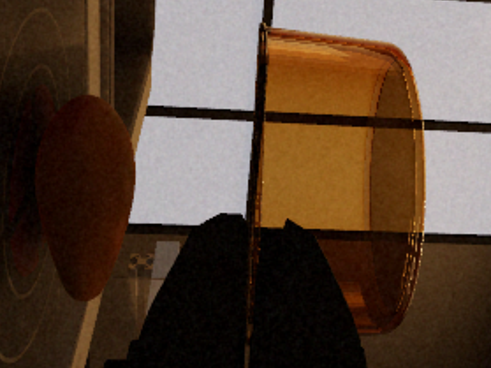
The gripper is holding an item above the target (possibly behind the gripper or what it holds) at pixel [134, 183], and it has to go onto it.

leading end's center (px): (252, 179)
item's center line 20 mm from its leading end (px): (325, 182)
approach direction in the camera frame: [-0.99, -0.06, -0.11]
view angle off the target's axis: 85°
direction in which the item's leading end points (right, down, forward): [-1.00, -0.04, -0.04]
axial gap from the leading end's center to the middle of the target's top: 0.032 m
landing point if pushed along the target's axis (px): (133, 174)

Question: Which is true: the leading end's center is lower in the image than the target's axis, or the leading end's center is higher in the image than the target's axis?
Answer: higher

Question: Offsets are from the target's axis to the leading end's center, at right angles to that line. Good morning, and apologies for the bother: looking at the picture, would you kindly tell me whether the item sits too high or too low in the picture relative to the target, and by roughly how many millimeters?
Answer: Too high, by 2 mm

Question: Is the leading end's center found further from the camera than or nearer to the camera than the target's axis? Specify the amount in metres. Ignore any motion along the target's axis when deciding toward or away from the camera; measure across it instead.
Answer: Can't tell exactly from this view: probably between 0.011 m nearer and 0.010 m further. A closer look or another angle would help.

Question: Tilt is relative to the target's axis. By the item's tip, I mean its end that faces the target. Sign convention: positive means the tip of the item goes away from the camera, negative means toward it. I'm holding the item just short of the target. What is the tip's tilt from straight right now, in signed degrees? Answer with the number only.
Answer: 4

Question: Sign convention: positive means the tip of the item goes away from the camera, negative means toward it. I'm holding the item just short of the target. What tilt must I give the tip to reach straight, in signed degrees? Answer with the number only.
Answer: -4
